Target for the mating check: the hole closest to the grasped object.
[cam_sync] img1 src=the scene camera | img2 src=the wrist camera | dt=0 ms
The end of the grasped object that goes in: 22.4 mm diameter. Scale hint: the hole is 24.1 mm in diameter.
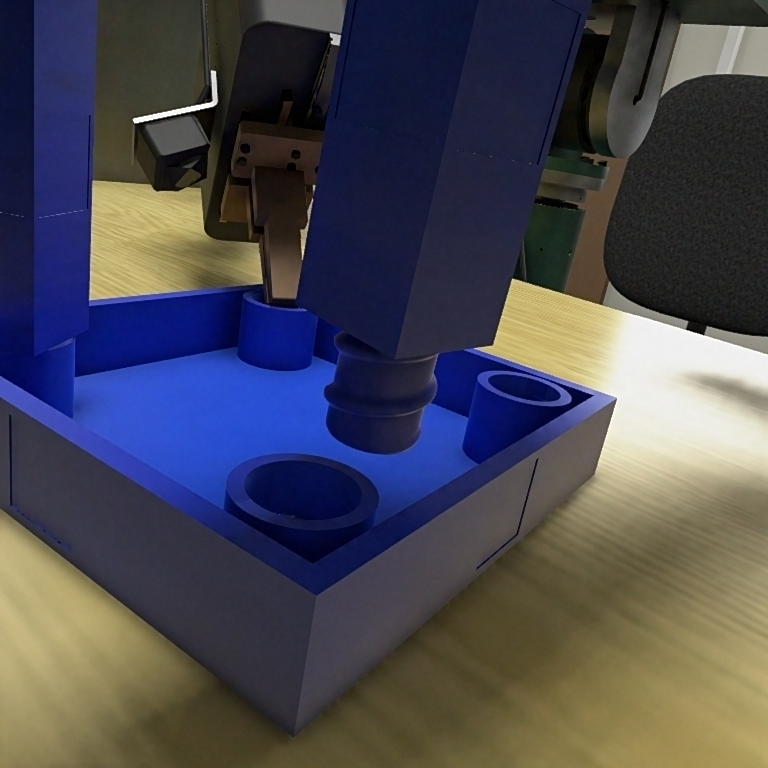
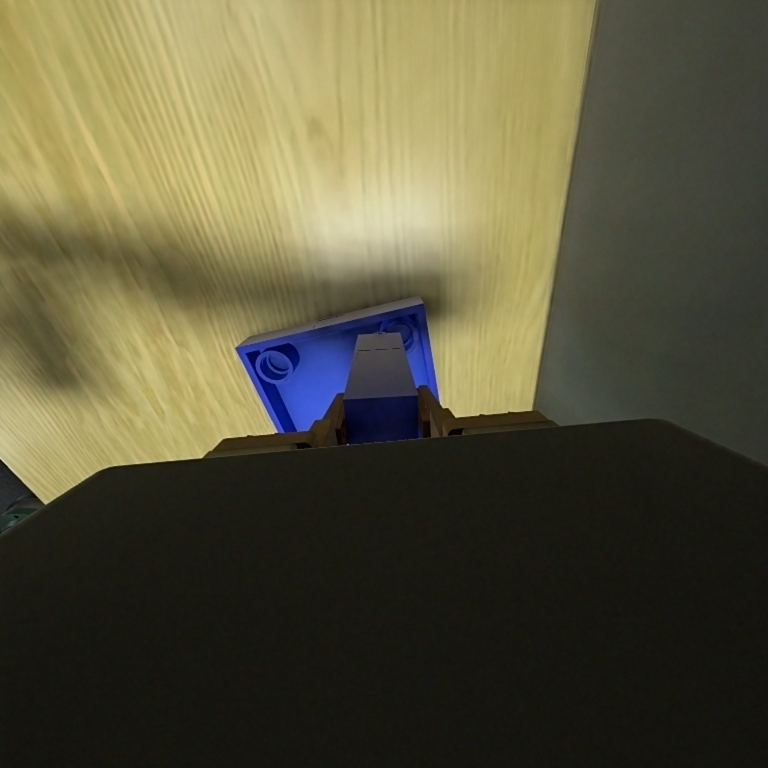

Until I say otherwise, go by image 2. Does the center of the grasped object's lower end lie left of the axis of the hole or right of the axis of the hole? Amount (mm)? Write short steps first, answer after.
Leading end at (379,343), hole at (399,339)
Gap along the axis ≈ 9.7 mm
Pushed straight in, it lands at (379,339)
Its miss has a component of 19.8 px left
Scale that way ≈ 1.2 px/mm
Offset = 19.8 / 1.2 = 16.5 mm
Final answer: Left, 16.5 mm
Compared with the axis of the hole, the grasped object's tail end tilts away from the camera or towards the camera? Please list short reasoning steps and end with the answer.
If it were straight, the grasped object would be seen about 20° from end-on
It's seen about 16° from end-on
Its tail end leans 20 - 16 = 4° towards the camera, so its leading end points away from the camera
Final answer: Towards
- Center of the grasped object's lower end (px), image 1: (371,432)
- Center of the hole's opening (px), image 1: (304,488)
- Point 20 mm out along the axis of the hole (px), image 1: (317,398)
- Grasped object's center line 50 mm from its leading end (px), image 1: (423,202)
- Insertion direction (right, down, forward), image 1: [-0.17, 0.93, 0.33]
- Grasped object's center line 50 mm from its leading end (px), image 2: (380,365)
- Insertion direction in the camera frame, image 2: [-0.03, -0.47, 0.88]
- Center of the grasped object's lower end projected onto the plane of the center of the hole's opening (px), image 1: (364,472)
